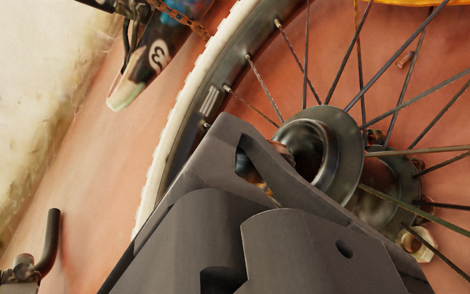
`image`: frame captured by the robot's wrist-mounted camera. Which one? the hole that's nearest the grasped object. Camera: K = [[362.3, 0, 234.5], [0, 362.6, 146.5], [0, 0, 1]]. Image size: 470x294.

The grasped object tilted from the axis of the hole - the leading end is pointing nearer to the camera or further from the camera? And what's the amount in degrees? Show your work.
Leading end at [276, 169]
20 mm back along its center line: [242, 165]
If it were straight, that would be at [242, 153]
The difference has a component of 3.7 px nearer to the camera
At about 1.49 px/mm, that's 3.7 / 1.49 = 2.5 mm
Its tail end leans asin(2.5 / 20) = 7° that way, so its leading end points further from the camera
=> 7° further
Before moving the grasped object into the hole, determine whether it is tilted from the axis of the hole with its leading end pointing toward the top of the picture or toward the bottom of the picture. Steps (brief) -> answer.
Leading end at [276, 169]
20 mm back along its center line: [242, 165]
If it were straight, that would be at [242, 153]
The difference has a component of 10.3 px toward the bottom of the picture
At about 2.52 px/mm, that's 10.3 / 2.52 = 4.1 mm
Its tail end leans asin(4.1 / 20) = 12° that way, so its leading end points toward the top of the picture
=> Up
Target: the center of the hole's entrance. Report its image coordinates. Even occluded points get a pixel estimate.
[290, 158]
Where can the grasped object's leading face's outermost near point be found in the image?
[296, 178]
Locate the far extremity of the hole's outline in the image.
[267, 148]
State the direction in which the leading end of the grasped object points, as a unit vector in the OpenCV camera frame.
[0.75, 0.12, 0.65]
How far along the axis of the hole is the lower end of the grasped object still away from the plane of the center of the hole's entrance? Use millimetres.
4.1 mm
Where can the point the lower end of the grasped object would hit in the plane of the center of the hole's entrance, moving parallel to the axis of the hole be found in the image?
[283, 172]
